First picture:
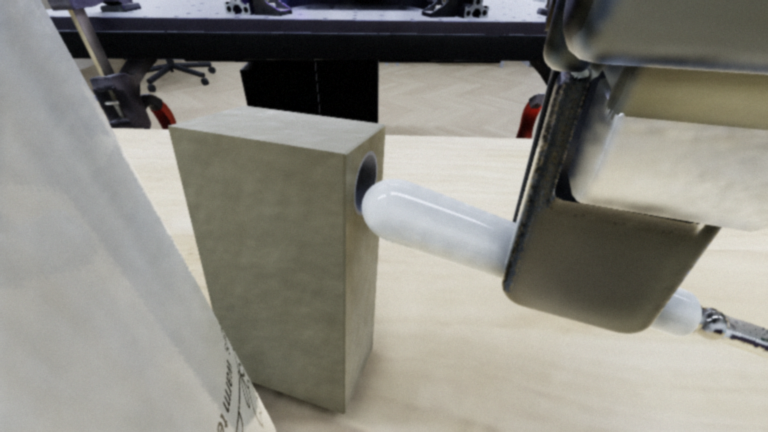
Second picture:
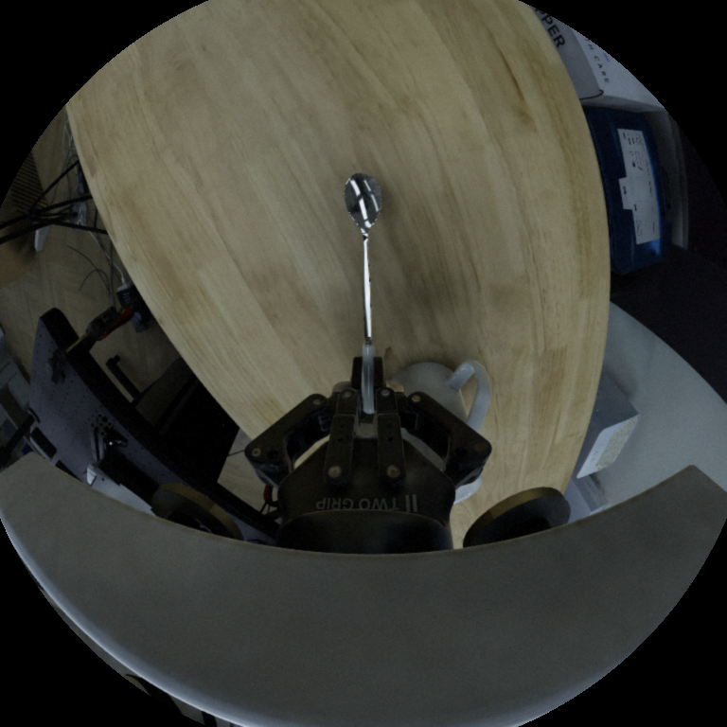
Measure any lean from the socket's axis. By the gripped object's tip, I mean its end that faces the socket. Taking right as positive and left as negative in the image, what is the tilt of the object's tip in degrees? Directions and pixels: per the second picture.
-5.6°
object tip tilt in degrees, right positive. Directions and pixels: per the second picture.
-5.6
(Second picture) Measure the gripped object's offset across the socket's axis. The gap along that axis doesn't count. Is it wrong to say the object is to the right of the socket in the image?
No
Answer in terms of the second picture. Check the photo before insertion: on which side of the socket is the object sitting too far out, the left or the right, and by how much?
The right, 8.7 mm
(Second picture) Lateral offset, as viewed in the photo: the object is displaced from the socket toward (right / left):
Right
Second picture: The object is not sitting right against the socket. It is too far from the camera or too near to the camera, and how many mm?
Too near to the camera, by 3.1 mm.
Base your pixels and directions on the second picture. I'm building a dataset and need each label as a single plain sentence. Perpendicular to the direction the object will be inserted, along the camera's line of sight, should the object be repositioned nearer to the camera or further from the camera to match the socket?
It should be repositioned further from the camera.
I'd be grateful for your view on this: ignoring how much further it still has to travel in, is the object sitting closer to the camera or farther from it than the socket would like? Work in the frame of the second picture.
closer
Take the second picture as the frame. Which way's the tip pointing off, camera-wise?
Toward the camera.
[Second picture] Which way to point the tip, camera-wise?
Away from the camera.
